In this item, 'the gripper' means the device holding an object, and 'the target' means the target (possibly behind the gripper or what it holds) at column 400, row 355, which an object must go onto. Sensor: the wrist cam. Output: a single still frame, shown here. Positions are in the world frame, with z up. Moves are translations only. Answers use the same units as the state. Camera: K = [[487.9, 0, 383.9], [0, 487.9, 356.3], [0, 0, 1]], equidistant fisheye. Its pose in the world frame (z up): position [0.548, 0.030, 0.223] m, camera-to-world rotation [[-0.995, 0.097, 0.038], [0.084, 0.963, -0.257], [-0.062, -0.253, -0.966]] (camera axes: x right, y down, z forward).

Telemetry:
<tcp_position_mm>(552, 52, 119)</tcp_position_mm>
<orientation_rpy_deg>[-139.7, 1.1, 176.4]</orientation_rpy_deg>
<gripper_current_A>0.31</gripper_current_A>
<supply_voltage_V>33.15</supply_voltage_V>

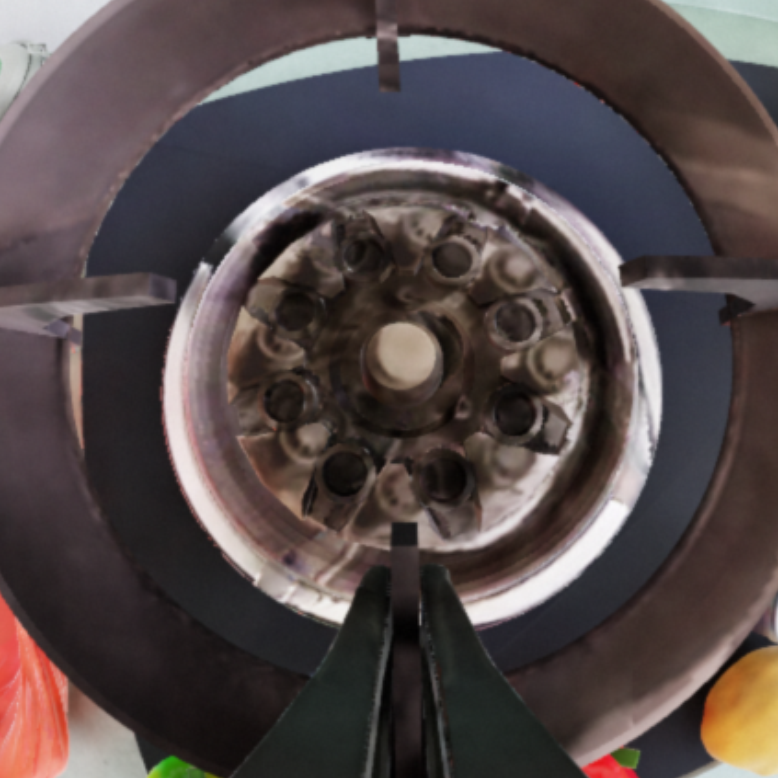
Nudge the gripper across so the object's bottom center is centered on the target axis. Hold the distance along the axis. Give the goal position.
(553, 48, 119)
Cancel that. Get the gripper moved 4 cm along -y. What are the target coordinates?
(552, 12, 119)
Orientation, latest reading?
[-139.7, 1.1, 176.4]
